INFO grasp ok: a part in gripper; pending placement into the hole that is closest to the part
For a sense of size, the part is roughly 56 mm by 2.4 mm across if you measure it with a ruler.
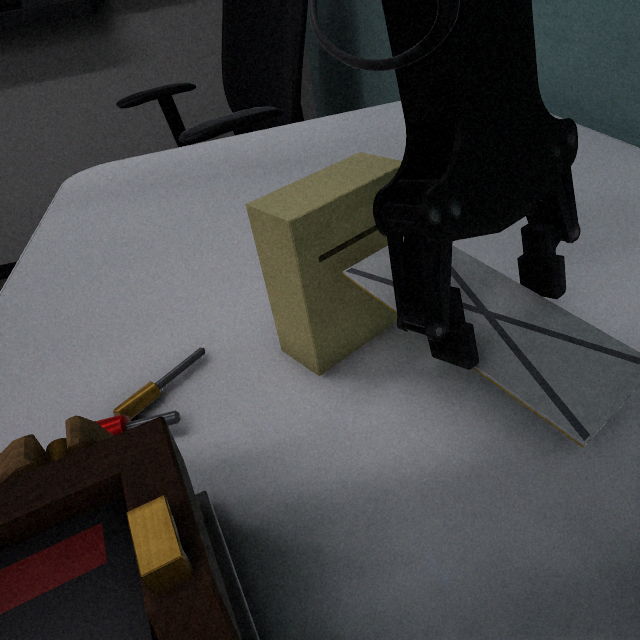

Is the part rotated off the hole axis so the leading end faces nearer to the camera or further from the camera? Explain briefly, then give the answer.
If it were straight, the part would be seen about 51° from end-on
It's seen about 58° from end-on
Its rear end leans 58 - 51 = 7° further from the camera, so its leading end points nearer to the camera
So: nearer
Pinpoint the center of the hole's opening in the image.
(359, 237)
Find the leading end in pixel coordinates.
(383, 249)
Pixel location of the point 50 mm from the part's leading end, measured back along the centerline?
(461, 299)
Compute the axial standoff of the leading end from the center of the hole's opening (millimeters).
17.2 mm
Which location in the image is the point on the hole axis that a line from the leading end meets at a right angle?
(382, 246)
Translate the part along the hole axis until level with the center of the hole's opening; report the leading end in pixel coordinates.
(359, 240)
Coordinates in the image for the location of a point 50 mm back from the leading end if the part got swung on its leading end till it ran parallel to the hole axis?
(465, 280)
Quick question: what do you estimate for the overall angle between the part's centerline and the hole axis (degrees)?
12°
